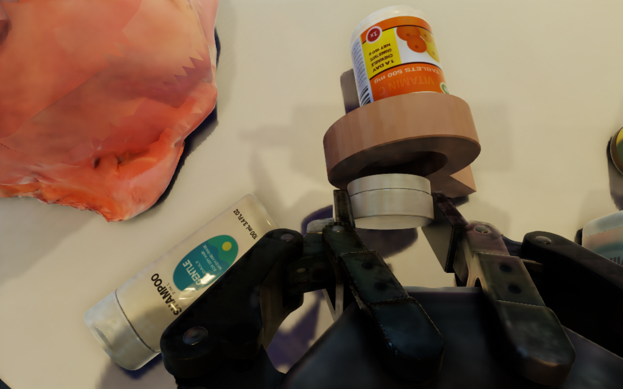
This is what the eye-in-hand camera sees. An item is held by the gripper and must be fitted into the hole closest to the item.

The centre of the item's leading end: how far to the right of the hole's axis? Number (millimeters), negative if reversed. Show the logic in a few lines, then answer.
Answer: Leading end at [387, 185], hole at [401, 169]
Gap along the axis ≈ 8.0 mm
Pushed straight in, it lands at [384, 170]
Its miss has a component of 16.2 px to the left
Scale that way ≈ 2.14 px/mm
Offset = 16.2 / 2.14 = 7.6 mm
Answer: -7.6

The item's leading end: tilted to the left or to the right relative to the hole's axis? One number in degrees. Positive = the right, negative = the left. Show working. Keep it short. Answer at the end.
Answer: Leading end at [387, 185]
10 mm back along its center line: [388, 206]
If it were straight, that would be at [391, 206]
The difference has a component of 2.9 px to the left
At about 2.21 px/mm, that's 2.9 / 2.21 = 1.3 mm
Its back end leans asin(1.3 / 10) = 7° that way, so its leading end points to the right
Answer: 7

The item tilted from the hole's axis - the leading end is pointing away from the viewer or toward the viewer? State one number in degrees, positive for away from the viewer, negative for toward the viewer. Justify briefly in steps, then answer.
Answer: Leading end at [387, 185]
10 mm back along its center line: [388, 206]
If it were straight, that would be at [391, 206]
The difference has a component of 0.0 px away from the viewer
At about 0.49 px/mm, that's 0.0 / 0.49 = 0.0 mm
Its back end leans asin(0.0 / 10) = 0° that way
Answer: 0
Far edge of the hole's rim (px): [402, 182]
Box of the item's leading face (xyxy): [347, 173, 429, 195]
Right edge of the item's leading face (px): [430, 183]
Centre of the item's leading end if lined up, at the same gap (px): [404, 185]
